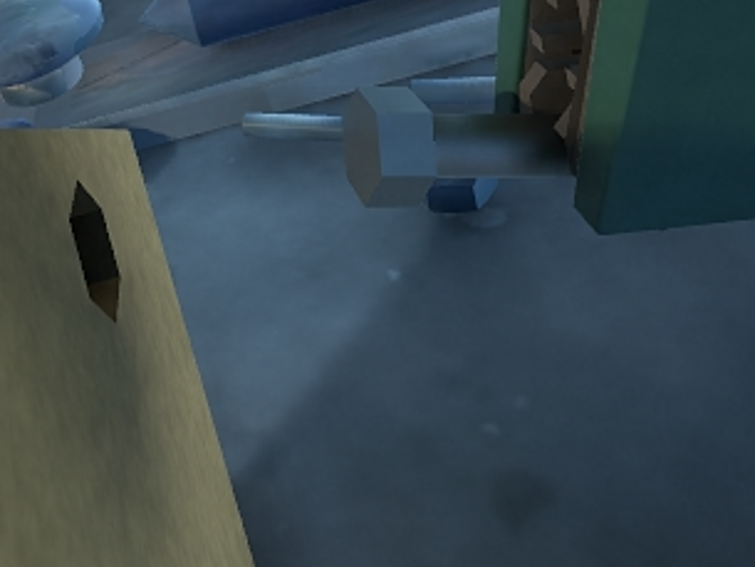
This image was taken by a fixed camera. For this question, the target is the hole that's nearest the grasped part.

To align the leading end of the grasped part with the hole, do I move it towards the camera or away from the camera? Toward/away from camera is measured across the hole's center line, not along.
towards
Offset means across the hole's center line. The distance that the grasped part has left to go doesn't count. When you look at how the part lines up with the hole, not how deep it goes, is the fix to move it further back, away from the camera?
No
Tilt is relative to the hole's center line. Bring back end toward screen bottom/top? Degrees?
Toward screen top, 14°
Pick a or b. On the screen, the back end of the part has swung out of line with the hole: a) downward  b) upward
a
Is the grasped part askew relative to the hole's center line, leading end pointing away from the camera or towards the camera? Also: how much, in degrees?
18° towards
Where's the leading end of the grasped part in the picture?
(360, 146)
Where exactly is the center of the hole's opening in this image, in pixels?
(96, 250)
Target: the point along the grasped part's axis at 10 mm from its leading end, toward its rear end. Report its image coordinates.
(464, 145)
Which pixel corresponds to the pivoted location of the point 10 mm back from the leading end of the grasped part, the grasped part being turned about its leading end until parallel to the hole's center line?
(468, 115)
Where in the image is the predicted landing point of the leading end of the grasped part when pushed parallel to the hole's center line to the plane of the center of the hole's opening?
(106, 217)
